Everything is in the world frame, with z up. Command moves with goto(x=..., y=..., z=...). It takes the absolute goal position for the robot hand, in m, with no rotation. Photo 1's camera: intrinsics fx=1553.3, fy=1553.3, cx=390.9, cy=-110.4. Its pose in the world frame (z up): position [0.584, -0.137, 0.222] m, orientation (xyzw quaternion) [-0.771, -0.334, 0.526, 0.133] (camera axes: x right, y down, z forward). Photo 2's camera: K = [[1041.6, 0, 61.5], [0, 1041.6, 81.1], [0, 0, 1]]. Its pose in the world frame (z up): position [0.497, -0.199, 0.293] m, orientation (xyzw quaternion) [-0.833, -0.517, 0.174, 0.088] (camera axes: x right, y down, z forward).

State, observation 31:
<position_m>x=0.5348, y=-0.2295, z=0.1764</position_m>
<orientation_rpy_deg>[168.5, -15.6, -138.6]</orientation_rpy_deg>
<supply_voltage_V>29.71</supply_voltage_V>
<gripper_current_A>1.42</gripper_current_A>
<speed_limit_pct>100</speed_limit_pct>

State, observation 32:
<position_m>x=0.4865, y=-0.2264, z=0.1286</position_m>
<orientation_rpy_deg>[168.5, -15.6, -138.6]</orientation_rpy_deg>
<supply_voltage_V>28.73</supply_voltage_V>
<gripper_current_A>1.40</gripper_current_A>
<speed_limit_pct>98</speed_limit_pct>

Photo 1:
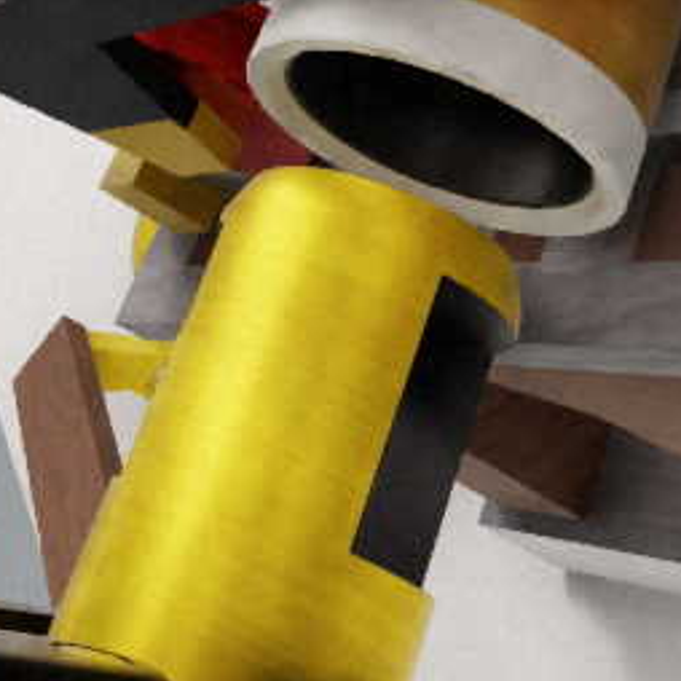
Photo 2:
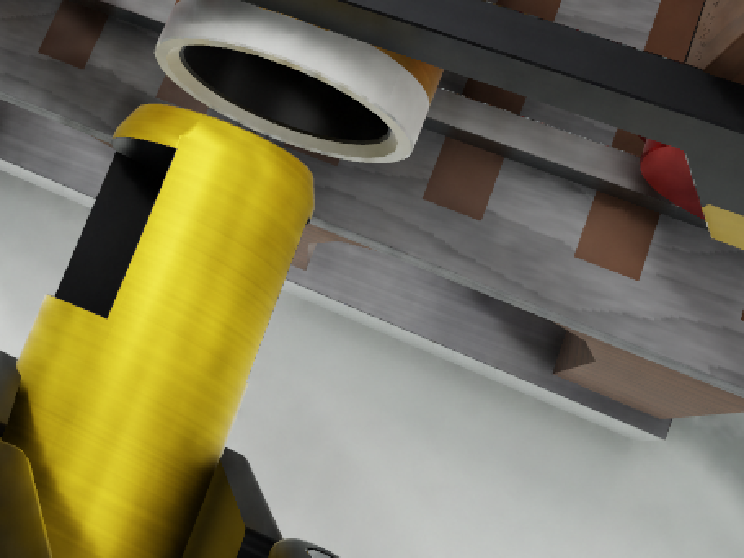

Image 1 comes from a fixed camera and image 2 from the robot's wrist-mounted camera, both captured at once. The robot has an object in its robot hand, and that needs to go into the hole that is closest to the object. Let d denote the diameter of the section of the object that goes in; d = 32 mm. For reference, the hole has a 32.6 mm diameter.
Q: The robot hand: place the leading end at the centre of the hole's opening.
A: goto(x=0.4850, y=-0.2162, z=0.1308)

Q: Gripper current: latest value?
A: 1.40 A
